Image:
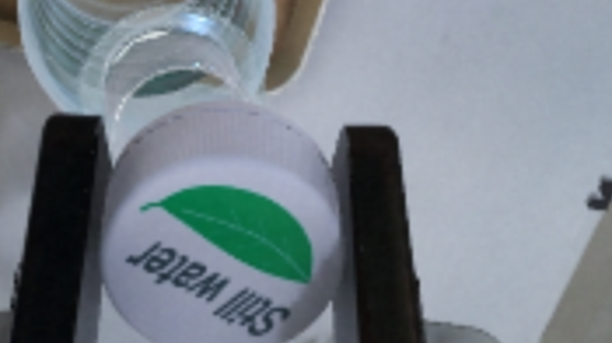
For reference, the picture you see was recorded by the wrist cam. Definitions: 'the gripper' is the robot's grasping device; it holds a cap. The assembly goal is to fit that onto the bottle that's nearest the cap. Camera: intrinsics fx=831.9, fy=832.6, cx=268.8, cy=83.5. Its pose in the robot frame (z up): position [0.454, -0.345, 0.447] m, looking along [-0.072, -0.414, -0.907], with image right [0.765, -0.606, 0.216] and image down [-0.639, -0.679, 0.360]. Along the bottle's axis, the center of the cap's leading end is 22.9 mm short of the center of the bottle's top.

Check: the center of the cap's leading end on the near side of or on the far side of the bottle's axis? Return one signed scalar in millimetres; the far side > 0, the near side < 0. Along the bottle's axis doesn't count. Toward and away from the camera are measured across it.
1.7
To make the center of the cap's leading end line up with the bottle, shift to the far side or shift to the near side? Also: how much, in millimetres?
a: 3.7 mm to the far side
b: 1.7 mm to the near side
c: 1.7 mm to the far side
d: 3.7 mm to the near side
b
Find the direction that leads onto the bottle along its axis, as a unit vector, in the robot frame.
[0.00, 0.00, -1.00]
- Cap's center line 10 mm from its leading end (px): [222, 242]
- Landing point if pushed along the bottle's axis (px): [199, 135]
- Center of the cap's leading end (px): [222, 202]
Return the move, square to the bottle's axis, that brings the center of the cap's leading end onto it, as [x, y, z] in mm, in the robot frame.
[-1.4, 2.5, 0.0]
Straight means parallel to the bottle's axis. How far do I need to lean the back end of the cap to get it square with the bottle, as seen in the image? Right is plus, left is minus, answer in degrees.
9°
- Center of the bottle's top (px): [183, 131]
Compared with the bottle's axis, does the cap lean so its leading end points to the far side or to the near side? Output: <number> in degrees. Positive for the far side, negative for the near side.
0
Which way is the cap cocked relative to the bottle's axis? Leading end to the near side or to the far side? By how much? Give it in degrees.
0°
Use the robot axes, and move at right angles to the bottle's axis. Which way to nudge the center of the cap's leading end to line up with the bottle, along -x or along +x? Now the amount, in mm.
1.4 mm -x
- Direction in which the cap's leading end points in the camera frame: [-0.06, -0.40, 0.91]
